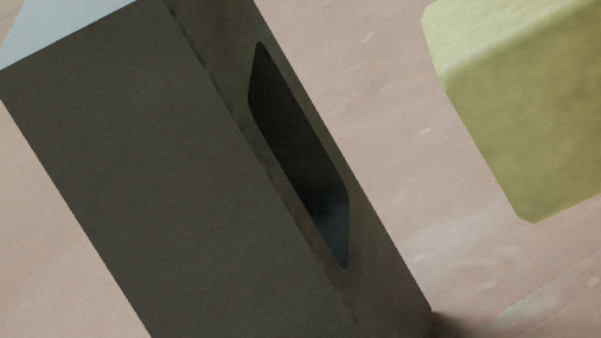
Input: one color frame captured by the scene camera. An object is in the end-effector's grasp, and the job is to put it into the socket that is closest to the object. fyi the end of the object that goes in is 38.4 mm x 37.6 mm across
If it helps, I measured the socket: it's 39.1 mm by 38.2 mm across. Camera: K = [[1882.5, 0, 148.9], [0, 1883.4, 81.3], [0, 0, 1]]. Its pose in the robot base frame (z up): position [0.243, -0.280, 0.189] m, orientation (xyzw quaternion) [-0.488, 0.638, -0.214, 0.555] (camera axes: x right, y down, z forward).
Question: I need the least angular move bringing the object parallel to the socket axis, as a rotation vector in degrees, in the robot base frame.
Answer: [1, 0, -4]
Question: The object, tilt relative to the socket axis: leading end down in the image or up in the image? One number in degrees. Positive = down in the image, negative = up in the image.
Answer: 2
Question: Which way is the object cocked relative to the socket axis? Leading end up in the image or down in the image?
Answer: Down
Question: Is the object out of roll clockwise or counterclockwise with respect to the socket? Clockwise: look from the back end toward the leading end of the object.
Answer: Counterclockwise
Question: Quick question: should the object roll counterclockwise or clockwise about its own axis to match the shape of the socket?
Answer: Clockwise
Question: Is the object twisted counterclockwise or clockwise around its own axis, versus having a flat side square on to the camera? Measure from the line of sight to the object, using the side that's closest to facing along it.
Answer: Counterclockwise
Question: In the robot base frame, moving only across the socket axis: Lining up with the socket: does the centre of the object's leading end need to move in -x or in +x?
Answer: -x
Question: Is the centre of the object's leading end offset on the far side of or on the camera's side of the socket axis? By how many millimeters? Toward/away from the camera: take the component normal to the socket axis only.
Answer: Far side, 12.0 mm
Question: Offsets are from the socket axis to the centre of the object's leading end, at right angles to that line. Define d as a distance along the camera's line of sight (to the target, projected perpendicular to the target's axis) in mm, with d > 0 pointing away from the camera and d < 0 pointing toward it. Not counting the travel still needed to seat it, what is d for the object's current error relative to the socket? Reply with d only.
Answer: 12.0
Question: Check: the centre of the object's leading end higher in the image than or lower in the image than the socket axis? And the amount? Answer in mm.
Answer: Lower, 7.9 mm
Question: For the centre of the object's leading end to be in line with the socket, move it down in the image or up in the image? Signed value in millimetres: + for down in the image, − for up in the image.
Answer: -7.9
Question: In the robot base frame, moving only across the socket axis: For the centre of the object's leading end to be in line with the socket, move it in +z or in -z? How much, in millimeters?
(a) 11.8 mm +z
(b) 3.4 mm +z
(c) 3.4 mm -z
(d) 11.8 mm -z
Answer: a
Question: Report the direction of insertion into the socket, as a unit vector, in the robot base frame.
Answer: [0.00, 1.00, 0.00]
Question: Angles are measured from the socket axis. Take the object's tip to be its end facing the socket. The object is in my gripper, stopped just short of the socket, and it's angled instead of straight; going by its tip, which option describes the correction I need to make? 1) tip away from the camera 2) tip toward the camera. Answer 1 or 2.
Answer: 1
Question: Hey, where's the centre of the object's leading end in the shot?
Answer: (467, 119)
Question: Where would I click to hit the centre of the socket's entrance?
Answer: (301, 152)
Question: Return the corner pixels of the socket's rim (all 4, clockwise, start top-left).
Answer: (257, 32), (349, 192), (347, 280), (245, 107)
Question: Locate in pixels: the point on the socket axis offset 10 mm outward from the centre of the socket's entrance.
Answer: (347, 130)
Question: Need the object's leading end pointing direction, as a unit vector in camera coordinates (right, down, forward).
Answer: [-0.86, 0.46, 0.22]
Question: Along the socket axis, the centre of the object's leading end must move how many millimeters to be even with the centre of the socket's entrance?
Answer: 29.8 mm
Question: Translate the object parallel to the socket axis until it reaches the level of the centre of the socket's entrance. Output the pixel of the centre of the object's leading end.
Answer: (330, 183)
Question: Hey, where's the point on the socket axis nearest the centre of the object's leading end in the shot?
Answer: (441, 85)
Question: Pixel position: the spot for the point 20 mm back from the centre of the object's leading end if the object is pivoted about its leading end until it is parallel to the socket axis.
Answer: (563, 74)
